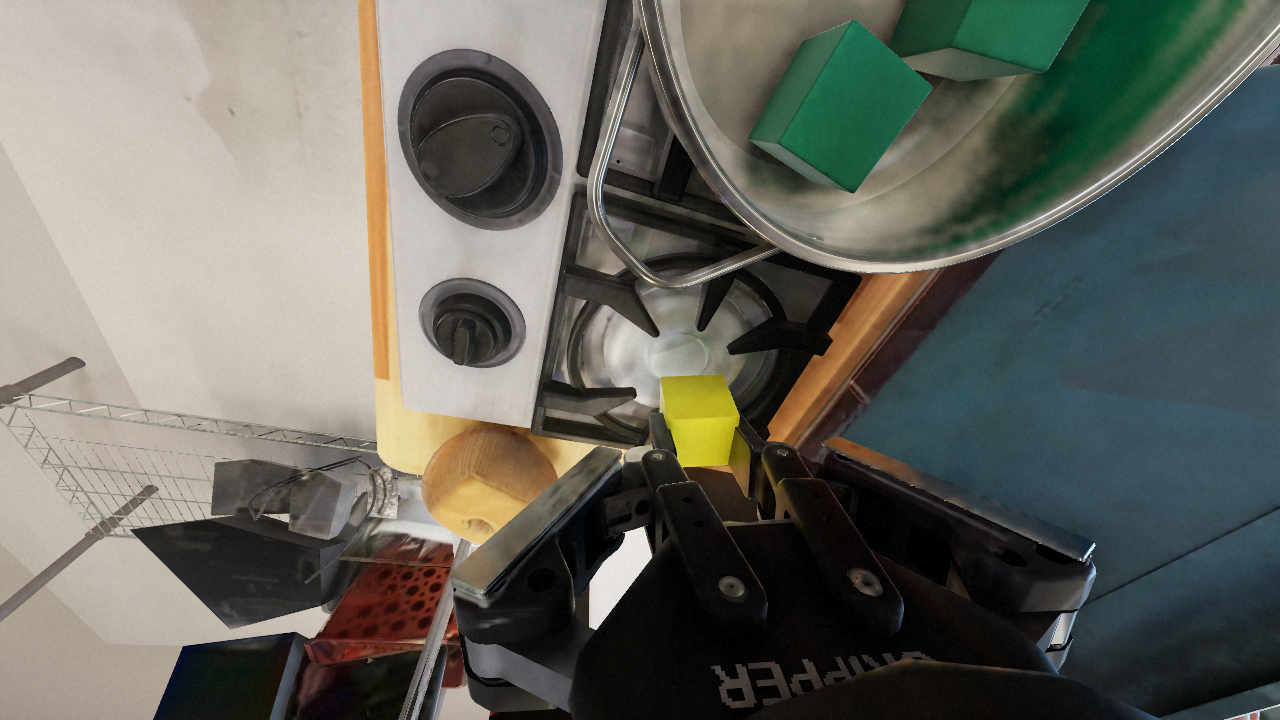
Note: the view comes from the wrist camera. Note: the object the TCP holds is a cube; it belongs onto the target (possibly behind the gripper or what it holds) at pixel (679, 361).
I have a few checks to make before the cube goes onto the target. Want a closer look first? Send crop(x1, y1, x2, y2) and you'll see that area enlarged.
crop(590, 280, 780, 470)
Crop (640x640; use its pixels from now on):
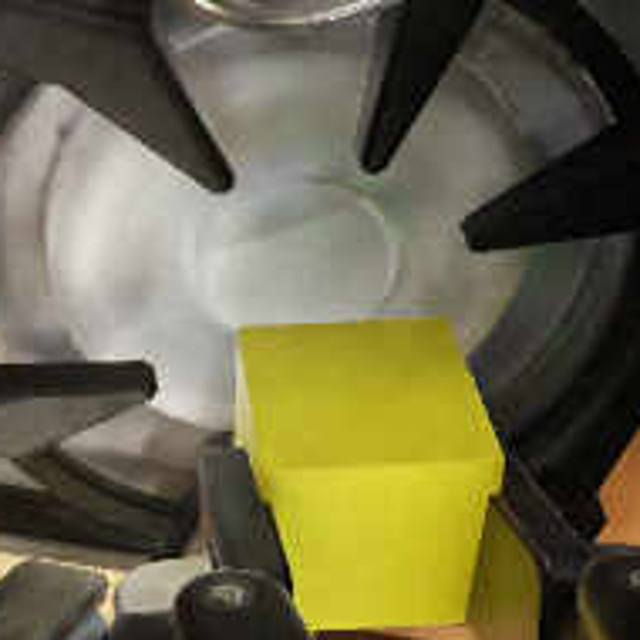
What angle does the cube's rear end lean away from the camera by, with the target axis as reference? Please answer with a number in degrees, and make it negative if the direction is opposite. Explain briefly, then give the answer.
If it were straight, the cube would be seen about 41° from end-on
It's seen about 42° from end-on
Its rear end leans 42 - 41 = 1° farther from the camera, so its leading end points closer to the camera
Final answer: 1
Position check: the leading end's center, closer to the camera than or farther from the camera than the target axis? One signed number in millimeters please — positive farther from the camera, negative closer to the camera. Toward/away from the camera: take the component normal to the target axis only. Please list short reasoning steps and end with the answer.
Leading end at (335,400), target at (301,274)
Gap along the axis ≈ 22.2 mm
Pushed straight on, it lands at (309,310)
Its miss has a component of 36.9 px farther from the camera
Scale that way ≈ 5.14 px/mm
Offset = 36.9 / 5.14 = 7.2 mm
Final answer: 7.2
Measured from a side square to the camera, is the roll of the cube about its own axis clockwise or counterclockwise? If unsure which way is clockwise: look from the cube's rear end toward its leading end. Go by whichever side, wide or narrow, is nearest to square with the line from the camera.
Clockwise
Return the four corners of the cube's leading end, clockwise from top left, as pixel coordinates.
(236,323), (447,314), (425,469), (232,479)
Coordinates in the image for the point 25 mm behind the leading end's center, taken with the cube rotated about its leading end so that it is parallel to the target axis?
(372,525)
